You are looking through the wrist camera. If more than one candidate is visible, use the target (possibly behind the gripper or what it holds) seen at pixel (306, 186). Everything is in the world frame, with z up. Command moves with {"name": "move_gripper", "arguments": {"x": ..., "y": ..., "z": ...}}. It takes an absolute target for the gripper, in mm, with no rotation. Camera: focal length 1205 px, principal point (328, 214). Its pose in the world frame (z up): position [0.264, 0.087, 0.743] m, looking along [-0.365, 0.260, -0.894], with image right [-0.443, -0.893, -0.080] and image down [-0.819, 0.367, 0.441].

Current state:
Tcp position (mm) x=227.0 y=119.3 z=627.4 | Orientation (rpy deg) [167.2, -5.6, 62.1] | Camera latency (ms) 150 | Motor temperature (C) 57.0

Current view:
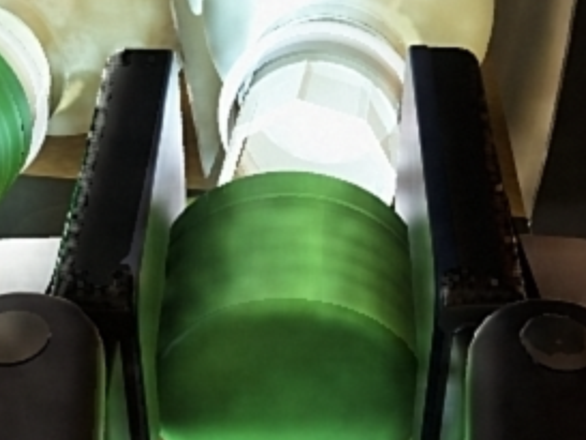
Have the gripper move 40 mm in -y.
{"name": "move_gripper", "arguments": {"x": 227.0, "y": 79.3, "z": 627.4}}
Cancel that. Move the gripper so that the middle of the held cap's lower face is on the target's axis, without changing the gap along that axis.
{"name": "move_gripper", "arguments": {"x": 227.4, "y": 119.4, "z": 627.4}}
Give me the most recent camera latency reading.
150 ms
